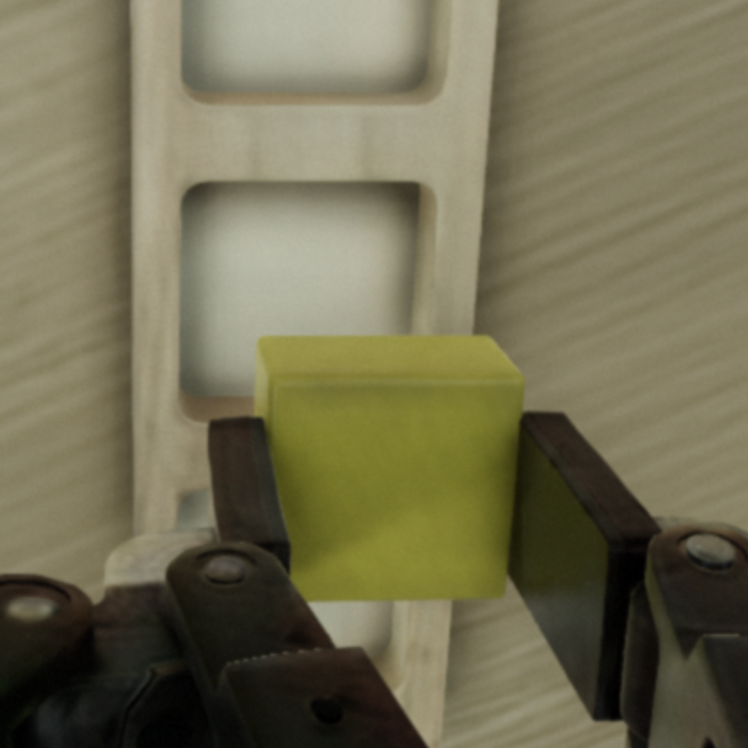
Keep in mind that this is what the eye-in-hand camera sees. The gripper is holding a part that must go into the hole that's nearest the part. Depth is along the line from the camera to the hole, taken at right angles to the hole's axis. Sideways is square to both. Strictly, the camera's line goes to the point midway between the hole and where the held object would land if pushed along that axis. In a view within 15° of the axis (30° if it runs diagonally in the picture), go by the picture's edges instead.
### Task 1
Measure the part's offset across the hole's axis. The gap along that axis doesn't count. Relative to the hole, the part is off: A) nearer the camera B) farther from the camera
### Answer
B

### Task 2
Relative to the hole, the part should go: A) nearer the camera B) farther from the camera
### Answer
A

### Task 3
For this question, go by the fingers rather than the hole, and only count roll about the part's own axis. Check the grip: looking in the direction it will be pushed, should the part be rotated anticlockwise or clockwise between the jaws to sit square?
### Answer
It should be rotated anticlockwise between the jaws.

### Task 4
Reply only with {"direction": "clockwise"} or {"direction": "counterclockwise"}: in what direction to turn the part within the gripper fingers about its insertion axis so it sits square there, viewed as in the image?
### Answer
{"direction": "counterclockwise"}

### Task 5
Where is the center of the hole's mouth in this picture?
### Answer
(305, 305)

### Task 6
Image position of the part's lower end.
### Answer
(368, 441)

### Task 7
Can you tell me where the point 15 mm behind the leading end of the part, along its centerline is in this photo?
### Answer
(389, 487)

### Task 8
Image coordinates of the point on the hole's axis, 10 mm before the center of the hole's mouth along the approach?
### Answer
(315, 325)

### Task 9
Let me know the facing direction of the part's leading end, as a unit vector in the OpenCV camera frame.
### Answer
[-0.07, -0.28, 0.96]

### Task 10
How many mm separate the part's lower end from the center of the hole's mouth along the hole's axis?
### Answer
30.2 mm

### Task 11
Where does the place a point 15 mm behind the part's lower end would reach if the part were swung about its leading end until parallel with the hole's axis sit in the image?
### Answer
(390, 488)

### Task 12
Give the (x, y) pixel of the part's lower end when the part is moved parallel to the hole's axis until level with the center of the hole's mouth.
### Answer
(331, 365)
